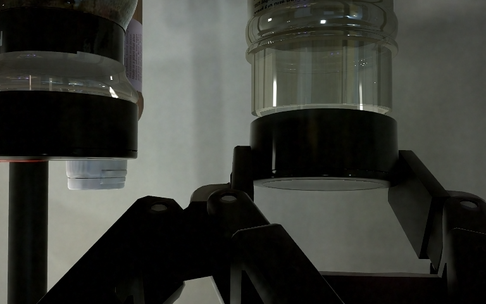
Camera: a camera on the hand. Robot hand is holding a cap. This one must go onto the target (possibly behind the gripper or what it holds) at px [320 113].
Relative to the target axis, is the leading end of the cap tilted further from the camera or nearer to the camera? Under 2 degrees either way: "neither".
Further
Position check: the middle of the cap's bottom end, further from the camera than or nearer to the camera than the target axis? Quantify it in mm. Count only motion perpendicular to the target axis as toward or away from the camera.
Hard to tell from this view: somewhere between 4 mm nearer and 9 mm further. A closer look or another angle would help.
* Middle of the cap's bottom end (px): [321, 126]
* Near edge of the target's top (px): [319, 104]
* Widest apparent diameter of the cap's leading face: 148 px
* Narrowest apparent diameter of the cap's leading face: 33 px
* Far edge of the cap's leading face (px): [321, 140]
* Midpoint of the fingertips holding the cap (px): [319, 169]
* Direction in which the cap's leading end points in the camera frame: [0.03, -0.99, 0.17]
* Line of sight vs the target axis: 83 degrees
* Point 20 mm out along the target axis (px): [320, 167]
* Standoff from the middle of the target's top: 5 mm
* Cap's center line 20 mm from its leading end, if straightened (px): [321, 179]
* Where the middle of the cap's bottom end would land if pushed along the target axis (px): [321, 114]
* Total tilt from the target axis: 7 degrees
